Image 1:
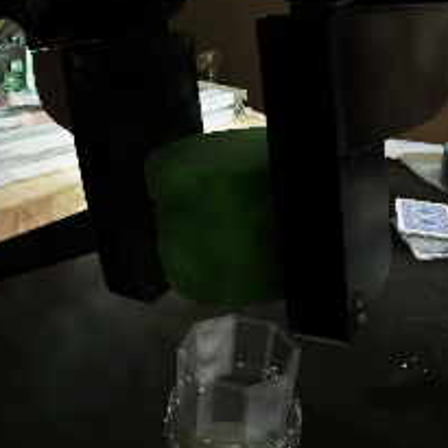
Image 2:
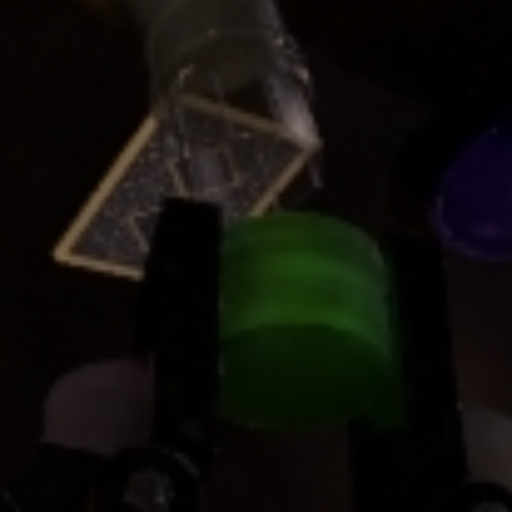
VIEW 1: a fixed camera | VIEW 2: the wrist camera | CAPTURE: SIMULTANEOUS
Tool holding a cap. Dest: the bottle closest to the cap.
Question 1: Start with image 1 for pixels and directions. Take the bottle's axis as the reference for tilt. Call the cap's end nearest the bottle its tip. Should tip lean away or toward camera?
away

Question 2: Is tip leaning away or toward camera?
toward

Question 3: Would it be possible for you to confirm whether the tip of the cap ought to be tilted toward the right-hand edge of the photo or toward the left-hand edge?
It ought to be tilted toward the left-hand edge.

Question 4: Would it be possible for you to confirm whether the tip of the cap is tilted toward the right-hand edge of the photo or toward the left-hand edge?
It is tilted toward the right-hand edge.
